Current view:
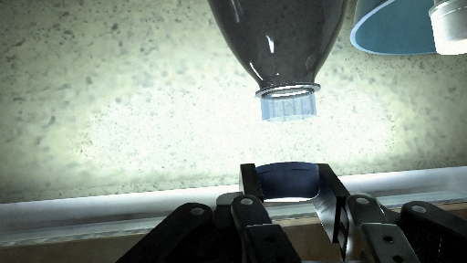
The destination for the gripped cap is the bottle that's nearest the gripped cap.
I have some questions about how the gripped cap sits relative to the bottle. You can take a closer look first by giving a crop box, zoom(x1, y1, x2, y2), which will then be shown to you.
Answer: zoom(210, 110, 350, 250)
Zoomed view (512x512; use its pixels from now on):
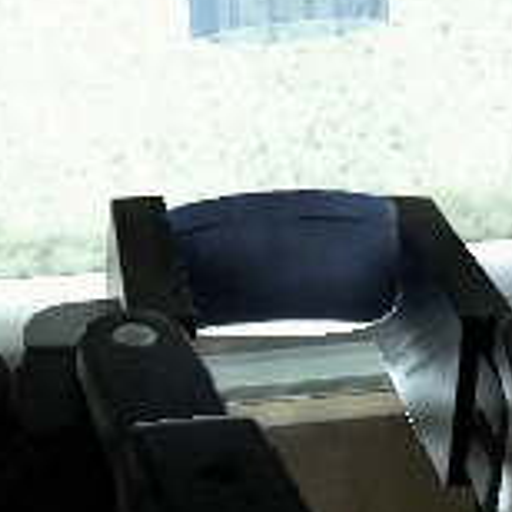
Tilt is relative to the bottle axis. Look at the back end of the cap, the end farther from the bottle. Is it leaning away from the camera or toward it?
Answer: Toward it
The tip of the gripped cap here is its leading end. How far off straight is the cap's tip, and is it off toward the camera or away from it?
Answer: 12°, away from the camera
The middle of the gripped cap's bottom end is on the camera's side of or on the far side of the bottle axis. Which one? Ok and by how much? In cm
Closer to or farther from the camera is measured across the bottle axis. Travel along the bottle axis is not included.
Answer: Can't tell exactly from this view: probably between 0.30 cm to the camera's side and 1.40 cm to the far side. A closer look or another angle would help.
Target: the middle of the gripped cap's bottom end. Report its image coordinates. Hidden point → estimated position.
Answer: (273, 213)
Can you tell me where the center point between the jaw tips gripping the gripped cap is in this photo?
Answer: (265, 260)
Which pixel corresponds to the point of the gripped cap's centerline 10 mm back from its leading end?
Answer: (279, 288)
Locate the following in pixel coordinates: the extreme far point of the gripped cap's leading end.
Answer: (276, 233)
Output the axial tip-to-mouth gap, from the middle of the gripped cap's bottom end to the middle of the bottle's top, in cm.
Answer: 2.39
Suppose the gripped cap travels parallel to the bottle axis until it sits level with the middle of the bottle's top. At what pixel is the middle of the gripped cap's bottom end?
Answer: (259, 38)
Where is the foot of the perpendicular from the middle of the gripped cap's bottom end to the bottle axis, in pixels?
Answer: (306, 212)
